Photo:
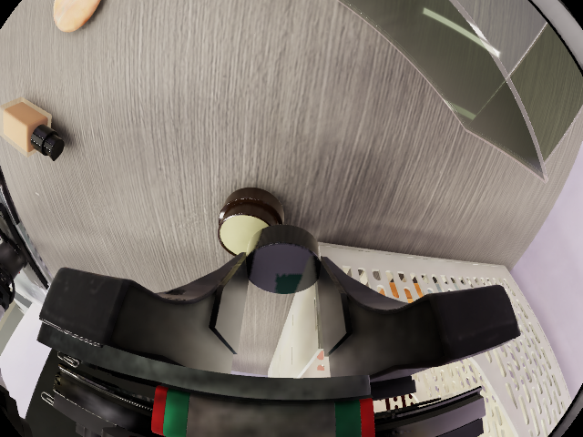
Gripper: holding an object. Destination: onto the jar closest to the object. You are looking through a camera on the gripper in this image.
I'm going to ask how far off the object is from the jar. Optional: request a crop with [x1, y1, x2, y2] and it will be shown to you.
[180, 150, 400, 370]
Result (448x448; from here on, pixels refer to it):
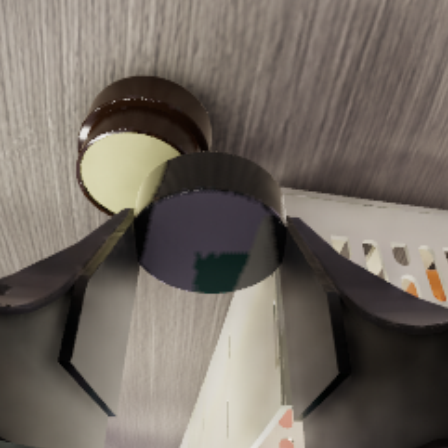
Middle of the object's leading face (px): (210, 209)
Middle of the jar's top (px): (135, 180)
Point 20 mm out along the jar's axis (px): (124, 225)
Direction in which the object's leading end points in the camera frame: [0.00, -0.59, 0.81]
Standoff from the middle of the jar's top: 9 mm
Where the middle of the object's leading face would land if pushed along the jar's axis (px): (211, 190)
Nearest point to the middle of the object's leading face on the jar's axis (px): (131, 199)
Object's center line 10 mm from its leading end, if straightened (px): (208, 233)
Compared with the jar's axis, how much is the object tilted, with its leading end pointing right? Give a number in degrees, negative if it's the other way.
-1
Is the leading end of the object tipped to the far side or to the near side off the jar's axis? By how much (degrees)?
1 deg to the near side
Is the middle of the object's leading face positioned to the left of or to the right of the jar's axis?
Right
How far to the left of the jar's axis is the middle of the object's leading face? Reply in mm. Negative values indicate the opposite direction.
-24
